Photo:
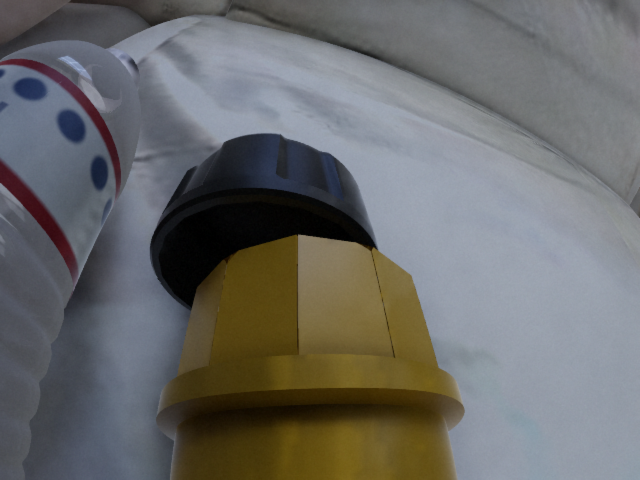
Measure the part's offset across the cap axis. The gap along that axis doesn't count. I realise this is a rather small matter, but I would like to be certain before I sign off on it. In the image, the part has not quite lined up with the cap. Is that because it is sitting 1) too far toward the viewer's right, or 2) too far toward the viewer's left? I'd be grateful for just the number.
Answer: 1
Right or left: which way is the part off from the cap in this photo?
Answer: It's off to the right.
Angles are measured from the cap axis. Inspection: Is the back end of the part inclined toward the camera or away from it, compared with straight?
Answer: The back end is inclined 6.5° toward the camera.
